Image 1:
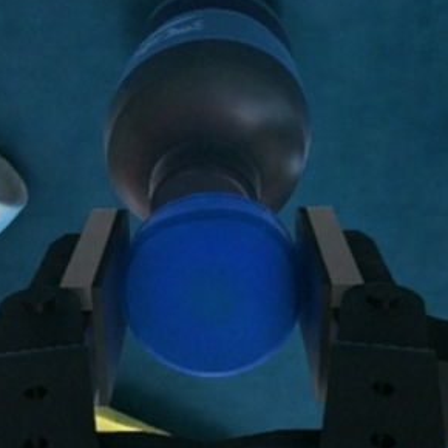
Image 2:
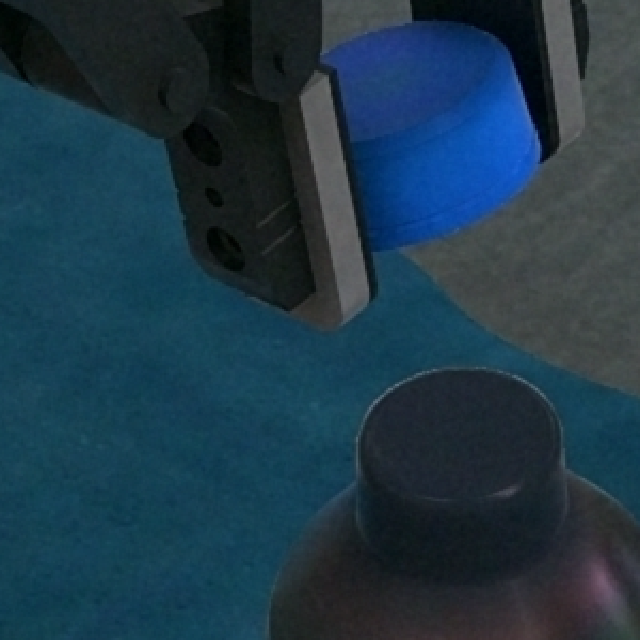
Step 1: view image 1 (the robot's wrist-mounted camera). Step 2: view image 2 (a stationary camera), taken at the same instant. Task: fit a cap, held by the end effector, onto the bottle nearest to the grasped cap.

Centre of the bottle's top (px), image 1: [204, 215]
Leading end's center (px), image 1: [212, 271]
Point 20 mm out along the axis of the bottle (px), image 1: [204, 257]
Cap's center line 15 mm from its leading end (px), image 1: [213, 294]
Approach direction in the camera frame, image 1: [-0.01, -0.45, 0.90]
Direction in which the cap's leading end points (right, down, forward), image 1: [-0.02, -0.16, 0.99]
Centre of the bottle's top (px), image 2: [459, 431]
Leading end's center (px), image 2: [409, 181]
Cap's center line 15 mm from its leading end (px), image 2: [378, 79]
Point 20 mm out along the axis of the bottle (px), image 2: [453, 319]
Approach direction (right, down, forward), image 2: [0.07, 0.72, 0.69]
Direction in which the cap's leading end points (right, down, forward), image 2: [0.28, 0.82, 0.50]
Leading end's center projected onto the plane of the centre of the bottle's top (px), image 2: [423, 398]
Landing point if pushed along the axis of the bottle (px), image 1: [211, 186]

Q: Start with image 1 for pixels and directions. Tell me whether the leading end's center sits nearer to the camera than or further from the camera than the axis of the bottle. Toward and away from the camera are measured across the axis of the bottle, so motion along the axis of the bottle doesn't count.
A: Nearer

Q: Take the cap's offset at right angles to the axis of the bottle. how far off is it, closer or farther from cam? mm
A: closer, 8 mm

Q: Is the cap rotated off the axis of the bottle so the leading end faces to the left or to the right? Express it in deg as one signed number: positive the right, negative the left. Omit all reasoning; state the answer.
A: -0.3

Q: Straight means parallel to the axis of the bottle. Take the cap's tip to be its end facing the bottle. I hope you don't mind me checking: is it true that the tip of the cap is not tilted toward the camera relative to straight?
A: Yes

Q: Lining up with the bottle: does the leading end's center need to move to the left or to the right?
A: Left

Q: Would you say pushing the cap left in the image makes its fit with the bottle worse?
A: No
